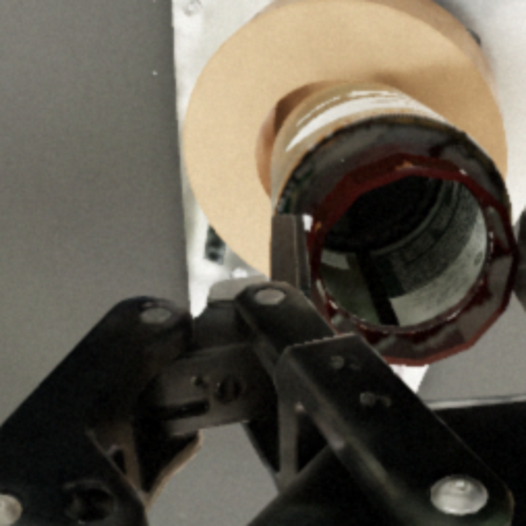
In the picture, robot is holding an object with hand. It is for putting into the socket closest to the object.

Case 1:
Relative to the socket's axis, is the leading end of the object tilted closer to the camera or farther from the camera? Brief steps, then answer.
Leading end at (356, 165)
50 mm back along its center line: (376, 199)
If it were straight, that would be at (333, 231)
The difference has a component of 40.1 px closer to the camera
At about 2.84 px/mm, that's 40.1 / 2.84 = 14.1 mm
Its back end leans asin(14.1 / 50) = 16° that way, so its leading end points farther from the camera
Answer: Farther
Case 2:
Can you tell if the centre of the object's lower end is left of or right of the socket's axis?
Right
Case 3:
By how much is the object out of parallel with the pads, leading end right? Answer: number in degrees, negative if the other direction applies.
-1
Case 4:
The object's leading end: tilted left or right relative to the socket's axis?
Left
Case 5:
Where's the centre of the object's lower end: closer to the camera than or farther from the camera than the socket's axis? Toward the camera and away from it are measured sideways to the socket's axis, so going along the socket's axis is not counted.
Closer
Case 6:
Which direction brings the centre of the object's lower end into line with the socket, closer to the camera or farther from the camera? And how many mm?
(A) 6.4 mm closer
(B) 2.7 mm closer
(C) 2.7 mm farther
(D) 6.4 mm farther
D
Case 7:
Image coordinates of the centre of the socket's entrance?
(339, 163)
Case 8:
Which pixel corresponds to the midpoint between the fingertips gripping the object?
(409, 248)
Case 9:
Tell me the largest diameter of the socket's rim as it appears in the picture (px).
174 px
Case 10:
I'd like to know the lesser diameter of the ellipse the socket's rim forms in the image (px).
156 px
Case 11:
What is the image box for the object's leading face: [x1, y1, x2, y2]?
[274, 83, 436, 242]
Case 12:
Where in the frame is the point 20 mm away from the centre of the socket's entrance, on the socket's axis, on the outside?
(331, 185)
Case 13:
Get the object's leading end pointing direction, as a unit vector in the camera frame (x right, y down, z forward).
[-0.03, -0.12, 0.99]
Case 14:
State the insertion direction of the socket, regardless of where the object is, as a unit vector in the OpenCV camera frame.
[0.22, -0.33, 0.92]
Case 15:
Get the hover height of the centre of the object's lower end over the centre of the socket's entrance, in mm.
9.9 mm
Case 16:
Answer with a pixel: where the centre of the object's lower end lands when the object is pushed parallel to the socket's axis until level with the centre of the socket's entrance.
(359, 154)
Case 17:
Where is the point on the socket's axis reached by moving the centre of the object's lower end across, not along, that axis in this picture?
(335, 174)
